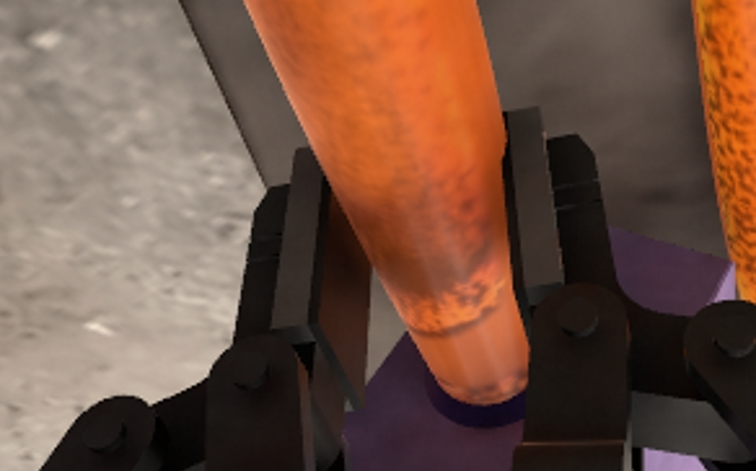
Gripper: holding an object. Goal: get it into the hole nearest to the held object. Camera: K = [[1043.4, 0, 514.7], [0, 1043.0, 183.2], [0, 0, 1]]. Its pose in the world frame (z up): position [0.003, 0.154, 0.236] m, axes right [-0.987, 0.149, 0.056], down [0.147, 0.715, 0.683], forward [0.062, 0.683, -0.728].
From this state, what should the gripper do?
Swing the object's rear end 8 degrees to the far side, pivoting on its leading end. Shift the object 0.002 m to the near side. Then slide it straight in.

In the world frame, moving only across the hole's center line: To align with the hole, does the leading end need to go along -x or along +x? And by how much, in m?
0.000 m

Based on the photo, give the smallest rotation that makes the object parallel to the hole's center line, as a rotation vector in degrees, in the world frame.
[9, 0, 0]

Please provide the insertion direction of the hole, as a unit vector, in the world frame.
[0.00, 1.00, 0.00]

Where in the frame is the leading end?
(488, 356)

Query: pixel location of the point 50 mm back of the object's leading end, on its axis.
(437, 209)

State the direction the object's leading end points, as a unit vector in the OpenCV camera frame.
[0.15, 0.60, 0.78]

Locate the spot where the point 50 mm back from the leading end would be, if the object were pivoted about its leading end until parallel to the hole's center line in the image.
(438, 175)
